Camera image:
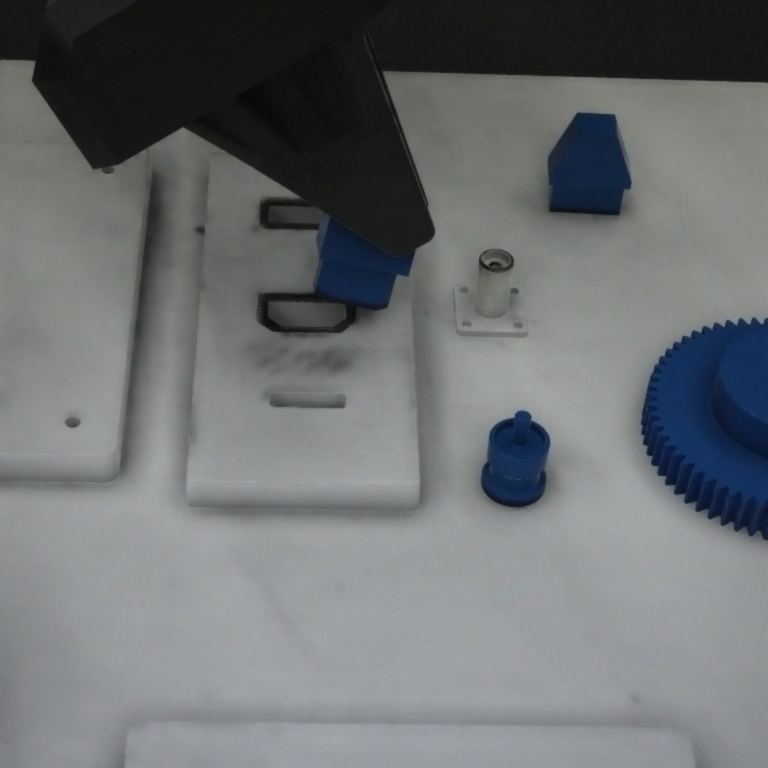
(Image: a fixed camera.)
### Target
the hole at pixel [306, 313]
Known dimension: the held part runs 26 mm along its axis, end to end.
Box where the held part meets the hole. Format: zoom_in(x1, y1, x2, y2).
zoom_in(220, 150, 540, 470)
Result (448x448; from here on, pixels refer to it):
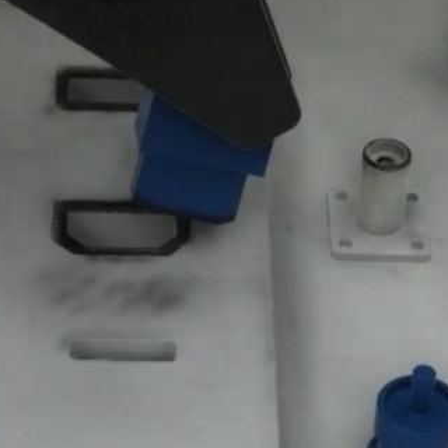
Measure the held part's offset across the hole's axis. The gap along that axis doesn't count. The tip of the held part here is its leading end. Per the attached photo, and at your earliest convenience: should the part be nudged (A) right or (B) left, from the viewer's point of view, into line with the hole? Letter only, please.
B
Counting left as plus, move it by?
10 mm
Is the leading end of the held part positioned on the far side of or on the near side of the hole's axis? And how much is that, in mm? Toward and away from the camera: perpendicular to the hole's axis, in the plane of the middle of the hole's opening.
near side, 3 mm
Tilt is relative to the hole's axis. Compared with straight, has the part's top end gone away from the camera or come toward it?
Away
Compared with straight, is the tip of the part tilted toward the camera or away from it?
The tip is tilted 18.6° toward the camera.
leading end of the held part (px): (182, 207)
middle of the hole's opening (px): (121, 229)
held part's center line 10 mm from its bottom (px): (197, 153)
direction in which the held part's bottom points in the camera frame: [-0.25, 0.87, 0.42]
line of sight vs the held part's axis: 67.5 degrees
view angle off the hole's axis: 47.7 degrees
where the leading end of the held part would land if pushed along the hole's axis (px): (181, 243)
